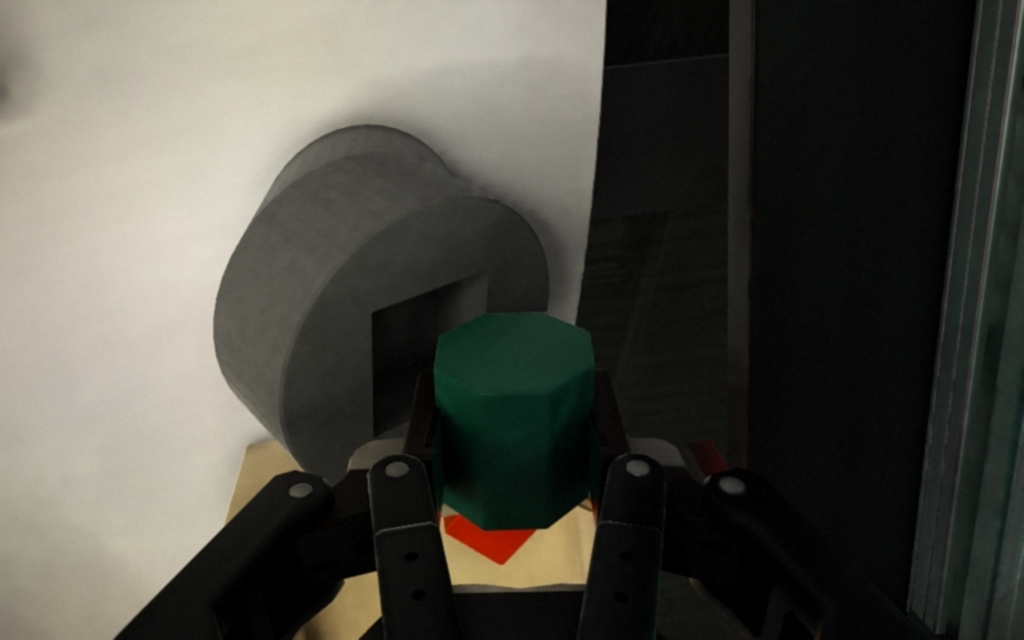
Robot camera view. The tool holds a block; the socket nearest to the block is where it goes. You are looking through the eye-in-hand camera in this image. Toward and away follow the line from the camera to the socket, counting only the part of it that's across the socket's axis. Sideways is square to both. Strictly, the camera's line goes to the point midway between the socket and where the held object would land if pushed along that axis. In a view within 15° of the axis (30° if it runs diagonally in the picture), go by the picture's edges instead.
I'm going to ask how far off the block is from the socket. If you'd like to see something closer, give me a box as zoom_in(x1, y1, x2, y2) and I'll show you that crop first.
zoom_in(270, 170, 680, 580)
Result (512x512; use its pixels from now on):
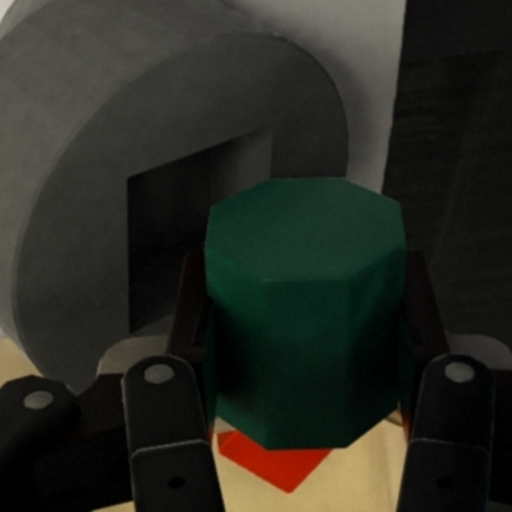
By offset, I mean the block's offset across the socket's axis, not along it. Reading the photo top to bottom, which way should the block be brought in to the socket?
Toward the top
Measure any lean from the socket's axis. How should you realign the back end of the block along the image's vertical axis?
Tilt it down
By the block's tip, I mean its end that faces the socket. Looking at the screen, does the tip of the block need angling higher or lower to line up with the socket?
Higher
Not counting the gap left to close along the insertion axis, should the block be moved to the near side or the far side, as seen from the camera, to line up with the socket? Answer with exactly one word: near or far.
far
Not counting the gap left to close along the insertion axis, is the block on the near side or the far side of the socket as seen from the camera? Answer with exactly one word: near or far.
near
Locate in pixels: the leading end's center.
(242, 274)
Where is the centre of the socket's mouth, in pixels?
(201, 228)
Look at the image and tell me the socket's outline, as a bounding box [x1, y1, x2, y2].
[125, 124, 273, 334]
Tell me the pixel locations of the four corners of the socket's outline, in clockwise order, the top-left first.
(125, 176), (273, 124), (263, 271), (129, 334)
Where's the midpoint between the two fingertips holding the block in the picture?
(304, 284)
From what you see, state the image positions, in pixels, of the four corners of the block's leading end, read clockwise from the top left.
(203, 207), (271, 175), (276, 332), (213, 369)
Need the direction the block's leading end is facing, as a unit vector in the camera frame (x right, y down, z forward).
[-0.71, -0.32, 0.62]
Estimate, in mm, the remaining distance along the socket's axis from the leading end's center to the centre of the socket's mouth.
19.7 mm
